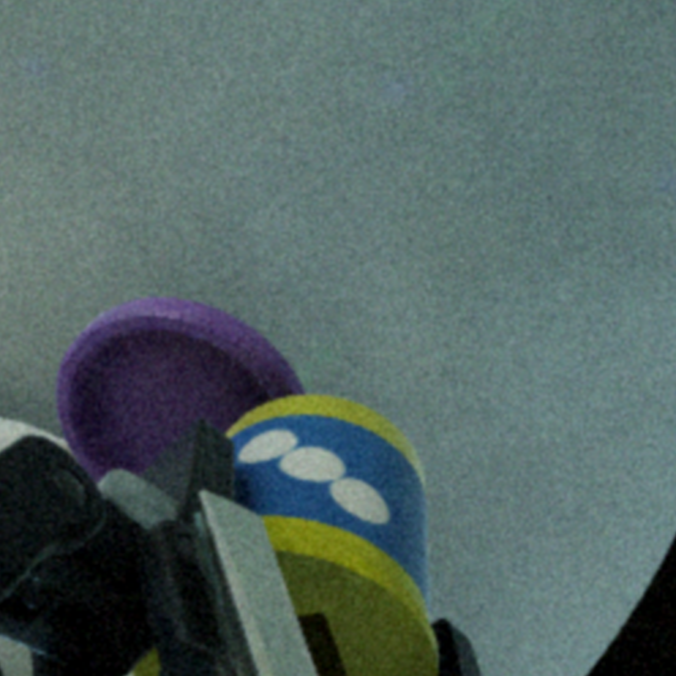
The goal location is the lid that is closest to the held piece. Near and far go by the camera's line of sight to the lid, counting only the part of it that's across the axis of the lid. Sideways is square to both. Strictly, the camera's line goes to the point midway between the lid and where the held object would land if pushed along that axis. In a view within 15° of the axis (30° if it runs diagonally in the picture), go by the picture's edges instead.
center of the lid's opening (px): [176, 430]
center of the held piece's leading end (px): [320, 477]
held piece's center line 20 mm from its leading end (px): [306, 547]
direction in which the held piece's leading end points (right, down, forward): [0.09, -0.41, 0.91]
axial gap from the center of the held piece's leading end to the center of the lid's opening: 5 mm
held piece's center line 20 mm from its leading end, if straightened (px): [289, 542]
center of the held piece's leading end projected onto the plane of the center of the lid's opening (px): [327, 463]
